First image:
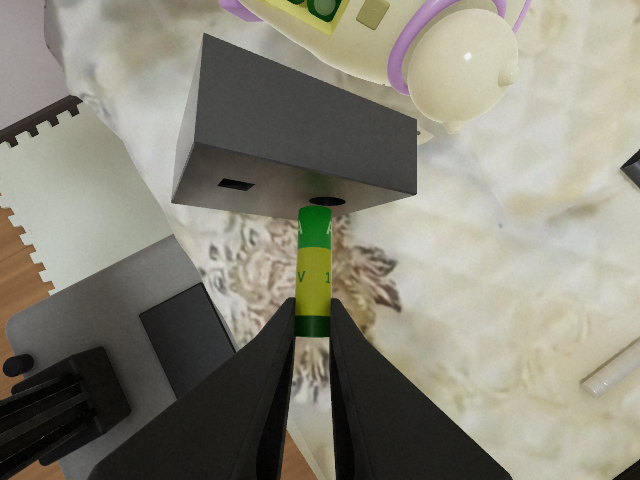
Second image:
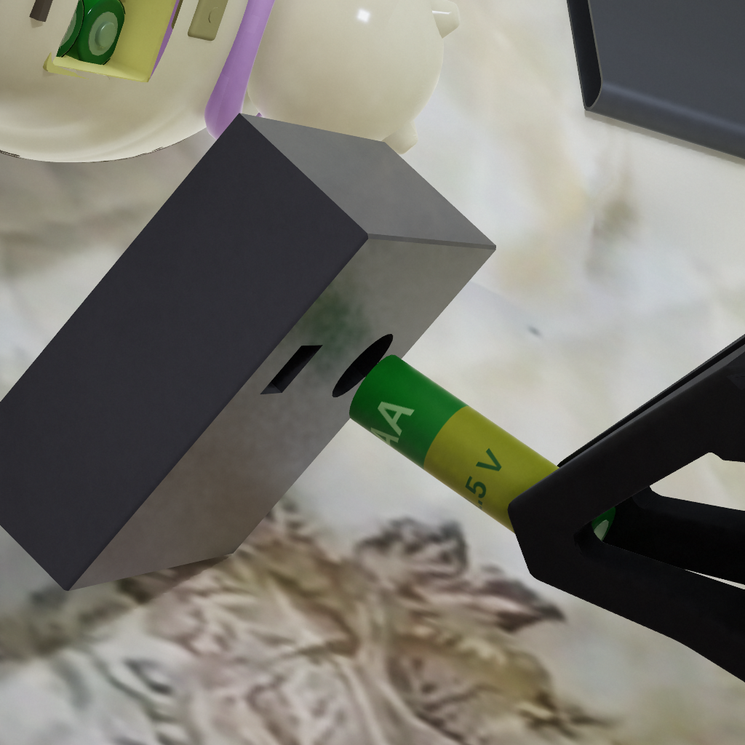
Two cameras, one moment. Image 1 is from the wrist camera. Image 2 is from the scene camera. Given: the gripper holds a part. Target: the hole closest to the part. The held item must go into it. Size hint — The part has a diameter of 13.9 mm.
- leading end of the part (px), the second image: (367, 383)
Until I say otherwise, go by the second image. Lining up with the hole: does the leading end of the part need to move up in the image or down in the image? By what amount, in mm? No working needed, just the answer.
up, 1.7 mm
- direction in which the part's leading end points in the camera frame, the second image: [-0.78, -0.54, 0.32]
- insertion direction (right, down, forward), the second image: [-0.71, -0.67, 0.21]
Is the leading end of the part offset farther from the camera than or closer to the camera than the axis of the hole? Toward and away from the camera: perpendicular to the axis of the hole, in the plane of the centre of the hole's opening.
closer
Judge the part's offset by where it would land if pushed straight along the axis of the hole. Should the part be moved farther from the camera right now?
Yes
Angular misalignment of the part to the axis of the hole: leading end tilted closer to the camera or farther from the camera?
farther
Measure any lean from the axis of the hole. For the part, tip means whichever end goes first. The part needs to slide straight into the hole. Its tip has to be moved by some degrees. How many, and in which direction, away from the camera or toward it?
7 degrees, toward the camera.
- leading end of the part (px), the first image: (315, 209)
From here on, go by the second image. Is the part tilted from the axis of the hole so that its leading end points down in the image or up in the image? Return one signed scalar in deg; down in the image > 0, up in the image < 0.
9
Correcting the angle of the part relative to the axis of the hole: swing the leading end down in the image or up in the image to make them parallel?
up
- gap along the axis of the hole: 4.0 mm
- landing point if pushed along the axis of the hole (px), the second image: (351, 368)
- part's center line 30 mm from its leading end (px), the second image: (500, 475)
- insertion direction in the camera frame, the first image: [0.04, -0.99, 0.12]
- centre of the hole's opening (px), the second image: (362, 365)
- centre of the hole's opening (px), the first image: (327, 201)
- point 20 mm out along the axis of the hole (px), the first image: (325, 248)
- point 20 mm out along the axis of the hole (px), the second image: (441, 440)
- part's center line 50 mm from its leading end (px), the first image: (312, 335)
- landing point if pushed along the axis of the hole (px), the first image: (315, 199)
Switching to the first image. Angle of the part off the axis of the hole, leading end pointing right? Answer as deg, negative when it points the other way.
-1
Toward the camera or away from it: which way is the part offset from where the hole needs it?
Toward
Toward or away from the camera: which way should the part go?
Away from the camera
